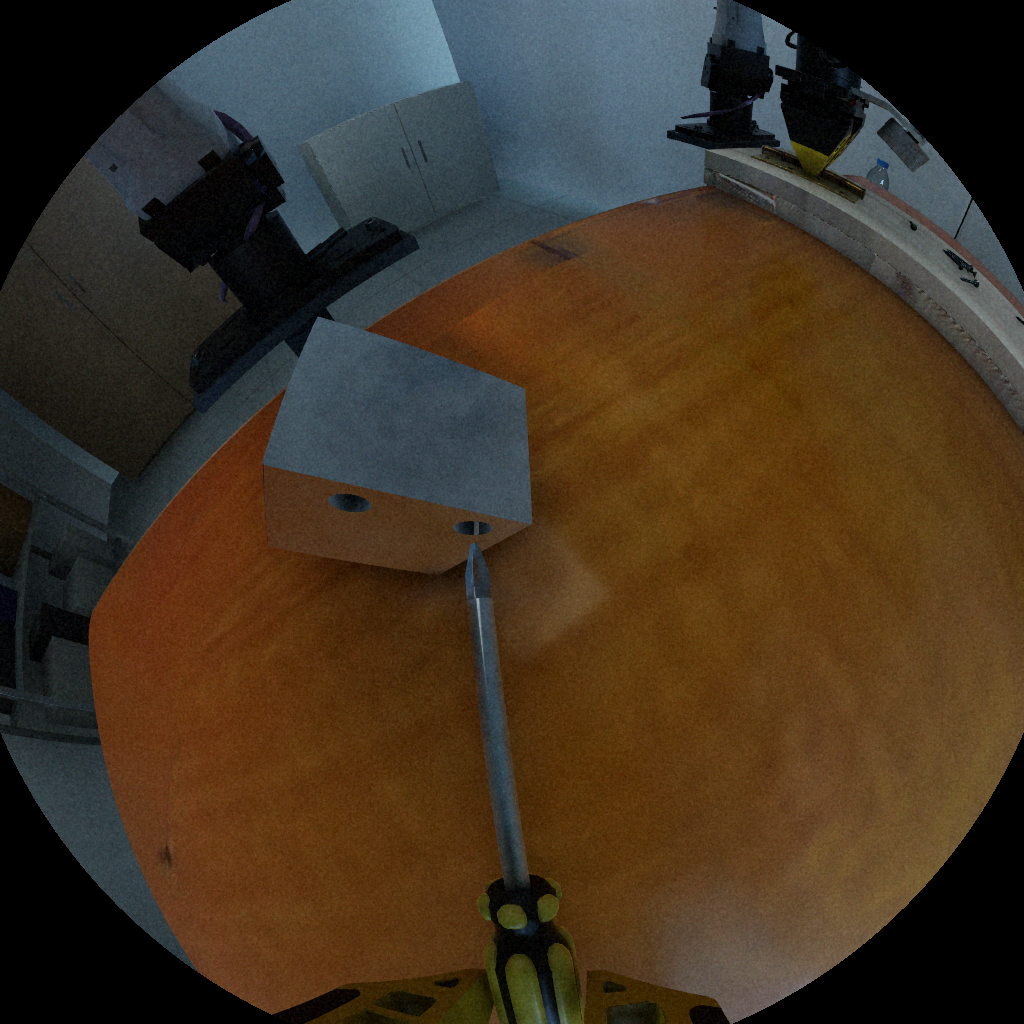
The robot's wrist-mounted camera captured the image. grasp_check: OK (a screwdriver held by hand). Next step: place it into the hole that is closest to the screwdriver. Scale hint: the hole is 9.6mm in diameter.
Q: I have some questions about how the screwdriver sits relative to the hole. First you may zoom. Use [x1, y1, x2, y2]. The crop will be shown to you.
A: [370, 470, 590, 690]
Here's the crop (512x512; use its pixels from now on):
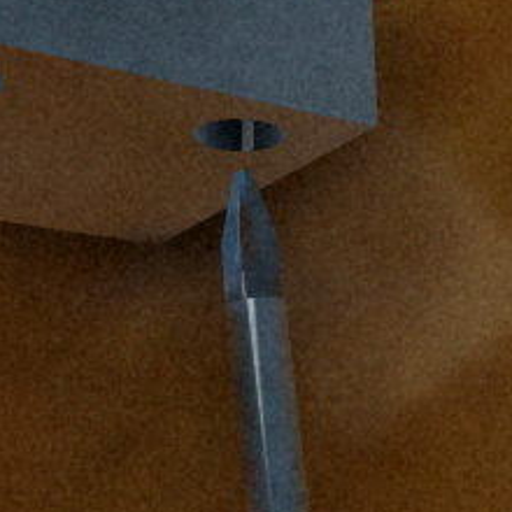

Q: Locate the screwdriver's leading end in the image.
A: [242, 171]

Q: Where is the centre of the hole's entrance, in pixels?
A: [239, 136]

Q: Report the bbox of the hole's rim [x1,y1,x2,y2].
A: [193, 118, 285, 151]

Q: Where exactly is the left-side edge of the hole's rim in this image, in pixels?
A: [193, 135]

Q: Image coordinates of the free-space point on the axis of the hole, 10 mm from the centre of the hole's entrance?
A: [238, 228]

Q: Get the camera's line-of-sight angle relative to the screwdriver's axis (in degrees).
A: 71

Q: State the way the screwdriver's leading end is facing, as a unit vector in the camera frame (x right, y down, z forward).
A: [-0.12, -0.92, 0.38]

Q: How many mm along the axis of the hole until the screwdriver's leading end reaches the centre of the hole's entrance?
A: 5.7 mm

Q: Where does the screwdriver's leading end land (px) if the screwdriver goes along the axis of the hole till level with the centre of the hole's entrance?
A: [242, 117]

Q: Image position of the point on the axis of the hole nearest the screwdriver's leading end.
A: [238, 187]

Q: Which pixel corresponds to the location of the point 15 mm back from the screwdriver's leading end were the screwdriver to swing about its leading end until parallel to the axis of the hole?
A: [241, 325]

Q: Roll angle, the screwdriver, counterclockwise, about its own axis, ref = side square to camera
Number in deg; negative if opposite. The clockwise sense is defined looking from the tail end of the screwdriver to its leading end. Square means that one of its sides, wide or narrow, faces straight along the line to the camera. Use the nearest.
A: -29

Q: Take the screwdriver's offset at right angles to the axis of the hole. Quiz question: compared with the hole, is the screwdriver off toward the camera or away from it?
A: Toward it
